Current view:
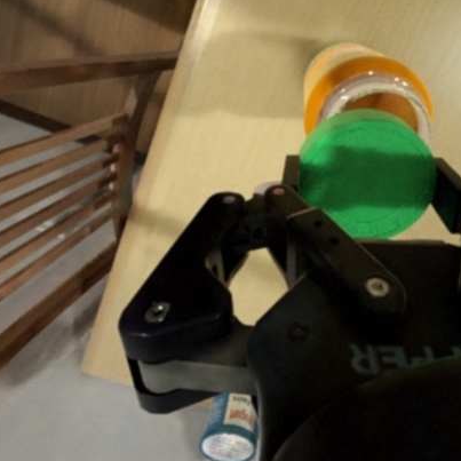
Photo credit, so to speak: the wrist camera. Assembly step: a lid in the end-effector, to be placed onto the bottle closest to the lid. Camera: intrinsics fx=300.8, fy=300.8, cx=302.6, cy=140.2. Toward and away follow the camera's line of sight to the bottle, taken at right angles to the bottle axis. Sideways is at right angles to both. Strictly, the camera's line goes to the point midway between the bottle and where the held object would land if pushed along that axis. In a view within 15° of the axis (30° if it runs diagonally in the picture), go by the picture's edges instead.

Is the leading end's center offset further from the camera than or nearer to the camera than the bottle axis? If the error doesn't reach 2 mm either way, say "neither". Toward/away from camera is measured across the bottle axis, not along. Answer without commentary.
further
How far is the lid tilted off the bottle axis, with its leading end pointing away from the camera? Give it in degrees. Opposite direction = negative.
-1
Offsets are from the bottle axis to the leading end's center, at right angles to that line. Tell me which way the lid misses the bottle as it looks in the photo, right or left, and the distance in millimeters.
Left, 17.0 millimeters
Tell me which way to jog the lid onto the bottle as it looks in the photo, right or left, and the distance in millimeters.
Right, 17.0 millimeters
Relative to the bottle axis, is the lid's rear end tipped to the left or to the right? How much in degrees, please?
0°
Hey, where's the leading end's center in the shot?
(359, 170)
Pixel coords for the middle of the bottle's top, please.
(379, 141)
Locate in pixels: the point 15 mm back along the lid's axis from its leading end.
(365, 184)
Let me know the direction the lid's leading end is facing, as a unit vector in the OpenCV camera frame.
[0.00, -0.37, 0.93]
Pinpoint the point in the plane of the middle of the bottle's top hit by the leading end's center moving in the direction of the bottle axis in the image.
(355, 159)
